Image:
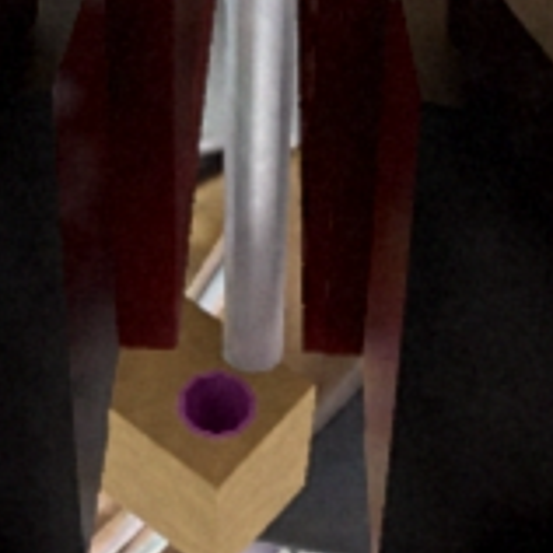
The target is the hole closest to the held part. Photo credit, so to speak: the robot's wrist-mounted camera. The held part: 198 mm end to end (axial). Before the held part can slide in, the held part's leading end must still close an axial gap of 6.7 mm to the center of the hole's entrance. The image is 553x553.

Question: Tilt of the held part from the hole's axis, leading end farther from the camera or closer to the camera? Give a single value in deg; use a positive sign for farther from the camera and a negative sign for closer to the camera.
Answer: -15.4
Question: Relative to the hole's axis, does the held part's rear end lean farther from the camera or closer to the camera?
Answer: Farther
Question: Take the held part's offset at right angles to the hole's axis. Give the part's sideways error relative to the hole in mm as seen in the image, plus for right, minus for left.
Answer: +4.1 mm
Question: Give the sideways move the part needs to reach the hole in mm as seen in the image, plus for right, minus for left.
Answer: -4.1 mm
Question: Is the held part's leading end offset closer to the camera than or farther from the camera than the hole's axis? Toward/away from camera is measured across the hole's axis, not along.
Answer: Farther
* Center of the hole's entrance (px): [216, 404]
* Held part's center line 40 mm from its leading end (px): [260, 62]
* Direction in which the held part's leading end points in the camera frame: [-0.01, 0.89, 0.45]
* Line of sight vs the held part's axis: 46.2 degrees
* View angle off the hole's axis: 28.6 degrees
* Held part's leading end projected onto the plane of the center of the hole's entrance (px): [251, 380]
